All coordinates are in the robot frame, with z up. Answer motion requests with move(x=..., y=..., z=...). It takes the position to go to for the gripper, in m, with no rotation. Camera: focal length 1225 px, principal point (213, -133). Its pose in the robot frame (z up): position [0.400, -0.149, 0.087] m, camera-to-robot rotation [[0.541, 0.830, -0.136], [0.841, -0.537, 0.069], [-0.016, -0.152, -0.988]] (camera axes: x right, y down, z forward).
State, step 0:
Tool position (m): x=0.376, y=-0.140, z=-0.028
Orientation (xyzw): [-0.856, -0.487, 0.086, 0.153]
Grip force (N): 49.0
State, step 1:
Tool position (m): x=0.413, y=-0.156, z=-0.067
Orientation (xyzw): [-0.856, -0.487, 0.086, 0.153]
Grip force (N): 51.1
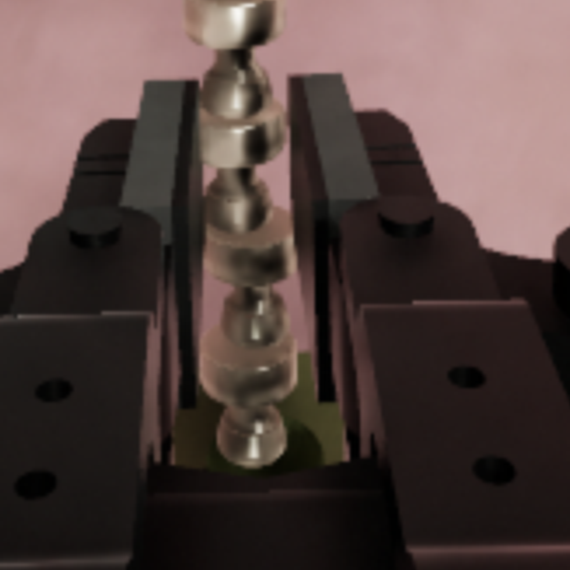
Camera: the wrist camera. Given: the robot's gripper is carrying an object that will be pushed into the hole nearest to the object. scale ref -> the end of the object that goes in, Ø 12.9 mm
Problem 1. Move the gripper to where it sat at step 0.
move(x=0.376, y=-0.140, z=-0.028)
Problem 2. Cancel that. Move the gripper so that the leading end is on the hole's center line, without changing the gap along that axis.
move(x=0.414, y=-0.154, z=-0.067)
